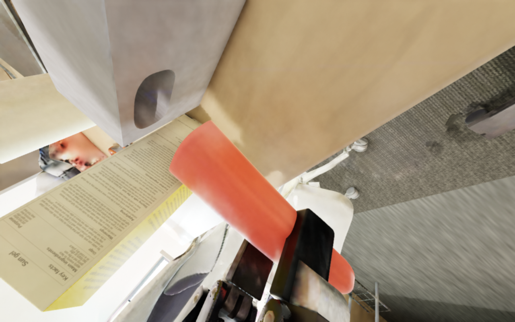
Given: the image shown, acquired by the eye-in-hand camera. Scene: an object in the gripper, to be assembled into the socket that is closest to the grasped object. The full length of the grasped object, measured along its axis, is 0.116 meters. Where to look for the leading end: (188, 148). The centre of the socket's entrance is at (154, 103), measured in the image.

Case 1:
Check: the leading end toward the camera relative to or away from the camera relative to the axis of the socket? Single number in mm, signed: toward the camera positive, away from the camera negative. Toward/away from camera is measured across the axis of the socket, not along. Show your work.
Leading end at (188, 148), socket at (154, 103)
Gap along the axis ≈ 30.3 mm
Pushed straight in, it lands at (139, 102)
Its miss has a component of 9.3 px toward the camera
Scale that way ≈ 1.09 px/mm
Offset = 9.3 / 1.09 = 8.5 mm
So: 8.5

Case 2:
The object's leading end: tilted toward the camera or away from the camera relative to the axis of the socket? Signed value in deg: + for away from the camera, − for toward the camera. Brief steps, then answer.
If it were straight, the object would be seen about 80° from end-on
It's seen about 80° from end-on
Its rear end leans 80 - 80 = 0°
So: 0

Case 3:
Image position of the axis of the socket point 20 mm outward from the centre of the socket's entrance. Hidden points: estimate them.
(182, 130)
